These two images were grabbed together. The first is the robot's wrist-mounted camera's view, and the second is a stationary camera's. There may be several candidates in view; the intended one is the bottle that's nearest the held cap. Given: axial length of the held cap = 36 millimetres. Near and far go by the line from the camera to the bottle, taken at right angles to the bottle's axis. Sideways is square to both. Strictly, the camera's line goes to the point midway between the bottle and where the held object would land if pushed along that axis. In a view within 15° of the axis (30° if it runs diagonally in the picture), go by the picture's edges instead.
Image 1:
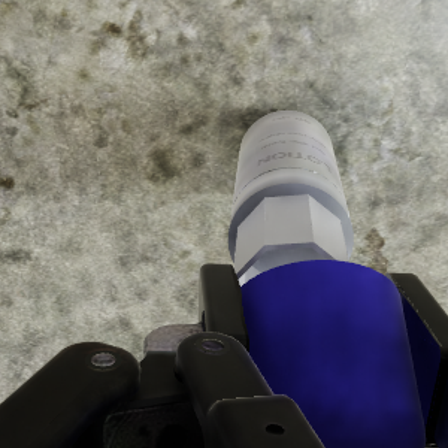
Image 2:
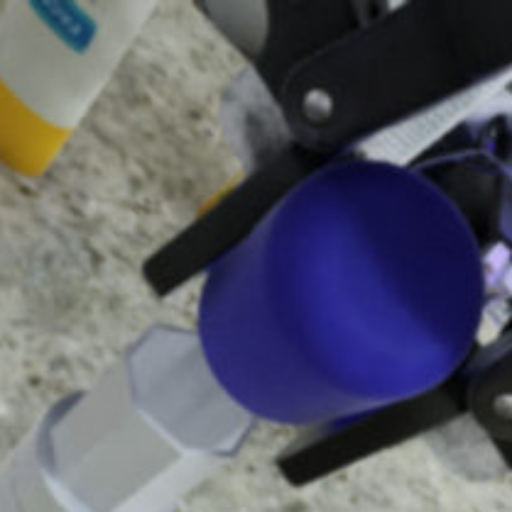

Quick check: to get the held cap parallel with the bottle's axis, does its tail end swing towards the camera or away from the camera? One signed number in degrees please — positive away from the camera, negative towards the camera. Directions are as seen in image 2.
27.0
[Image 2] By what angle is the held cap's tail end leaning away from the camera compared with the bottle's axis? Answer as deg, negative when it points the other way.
-27.0
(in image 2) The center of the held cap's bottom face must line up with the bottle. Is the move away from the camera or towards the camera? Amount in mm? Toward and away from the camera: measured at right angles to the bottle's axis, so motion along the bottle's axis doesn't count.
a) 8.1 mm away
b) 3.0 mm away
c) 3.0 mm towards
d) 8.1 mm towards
d
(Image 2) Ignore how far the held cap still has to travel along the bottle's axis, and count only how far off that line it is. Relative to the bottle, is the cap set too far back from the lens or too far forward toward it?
Too far back from the lens, 8.1 mm.
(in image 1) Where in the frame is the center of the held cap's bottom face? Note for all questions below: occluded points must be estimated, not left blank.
(313, 311)
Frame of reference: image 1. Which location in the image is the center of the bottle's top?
(291, 296)
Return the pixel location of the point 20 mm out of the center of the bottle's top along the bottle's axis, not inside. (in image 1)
(294, 338)
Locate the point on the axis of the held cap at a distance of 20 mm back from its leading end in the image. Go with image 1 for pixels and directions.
(322, 395)
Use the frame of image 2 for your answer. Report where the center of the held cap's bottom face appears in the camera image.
(293, 327)
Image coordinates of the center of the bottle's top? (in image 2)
(193, 388)
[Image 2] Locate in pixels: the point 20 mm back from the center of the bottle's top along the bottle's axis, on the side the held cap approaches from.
(256, 334)
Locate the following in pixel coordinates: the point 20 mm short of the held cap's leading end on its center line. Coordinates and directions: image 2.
(345, 297)
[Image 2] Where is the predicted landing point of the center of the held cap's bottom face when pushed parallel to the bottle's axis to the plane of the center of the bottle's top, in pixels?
(226, 383)
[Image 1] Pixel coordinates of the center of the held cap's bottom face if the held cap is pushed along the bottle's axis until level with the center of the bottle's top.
(308, 267)
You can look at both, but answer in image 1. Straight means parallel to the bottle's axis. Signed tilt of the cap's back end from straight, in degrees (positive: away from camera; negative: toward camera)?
+27.3°
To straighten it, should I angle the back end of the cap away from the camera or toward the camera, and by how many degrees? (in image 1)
Toward the camera, 27.3 degrees
